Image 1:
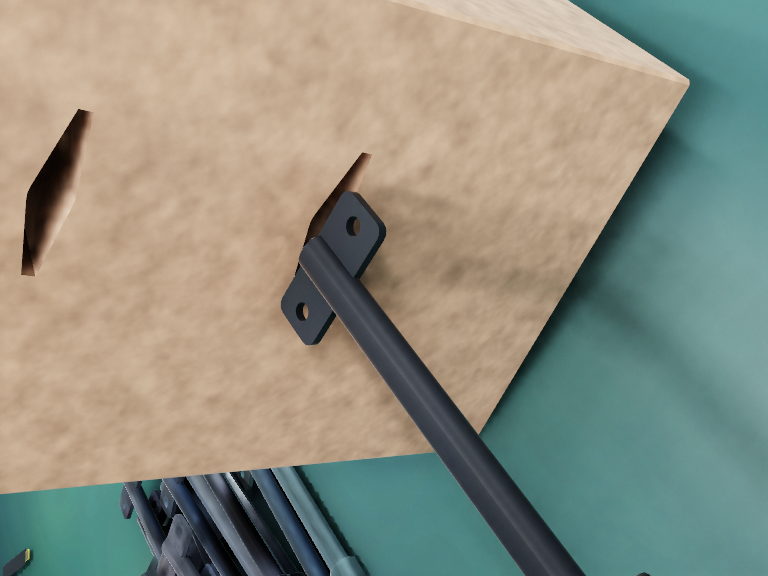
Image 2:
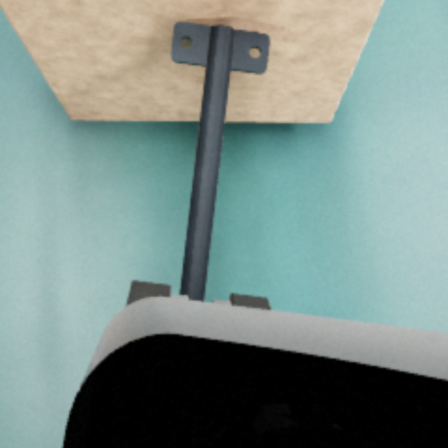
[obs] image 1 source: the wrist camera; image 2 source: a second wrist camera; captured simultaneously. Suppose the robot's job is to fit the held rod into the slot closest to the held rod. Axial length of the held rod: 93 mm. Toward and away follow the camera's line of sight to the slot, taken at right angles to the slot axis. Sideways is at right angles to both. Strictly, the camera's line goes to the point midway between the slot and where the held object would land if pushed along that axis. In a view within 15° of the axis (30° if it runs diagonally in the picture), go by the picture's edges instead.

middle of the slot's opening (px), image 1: (327, 222)
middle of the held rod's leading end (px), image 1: (311, 248)
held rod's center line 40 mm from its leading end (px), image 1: (530, 543)
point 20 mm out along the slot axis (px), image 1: (402, 335)
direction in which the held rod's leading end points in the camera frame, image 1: [-0.54, -0.69, 0.49]
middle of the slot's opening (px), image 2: (235, 24)
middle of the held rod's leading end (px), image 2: (222, 27)
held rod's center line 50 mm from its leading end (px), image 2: (192, 294)
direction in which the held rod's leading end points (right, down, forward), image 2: [0.11, -0.99, 0.00]
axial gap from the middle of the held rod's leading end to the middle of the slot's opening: 2.2 mm
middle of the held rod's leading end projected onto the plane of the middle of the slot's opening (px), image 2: (223, 17)
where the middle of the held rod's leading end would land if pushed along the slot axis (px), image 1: (305, 238)
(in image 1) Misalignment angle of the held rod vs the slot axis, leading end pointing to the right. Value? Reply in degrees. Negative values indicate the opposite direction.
-4
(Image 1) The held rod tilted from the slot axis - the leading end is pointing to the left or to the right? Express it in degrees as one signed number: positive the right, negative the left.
-4
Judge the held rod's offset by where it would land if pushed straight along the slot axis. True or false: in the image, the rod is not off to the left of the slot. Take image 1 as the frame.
False
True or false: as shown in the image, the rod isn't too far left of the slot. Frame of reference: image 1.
False
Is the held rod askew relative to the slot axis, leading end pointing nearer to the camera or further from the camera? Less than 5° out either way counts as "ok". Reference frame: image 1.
nearer
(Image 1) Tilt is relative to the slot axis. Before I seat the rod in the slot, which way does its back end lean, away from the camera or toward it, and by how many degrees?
Away from the camera, by 12 degrees.
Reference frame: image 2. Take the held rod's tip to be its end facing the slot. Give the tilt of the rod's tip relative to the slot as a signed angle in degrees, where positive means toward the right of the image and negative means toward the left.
+6°
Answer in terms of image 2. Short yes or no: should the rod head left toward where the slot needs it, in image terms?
No
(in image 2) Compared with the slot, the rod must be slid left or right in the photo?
Right
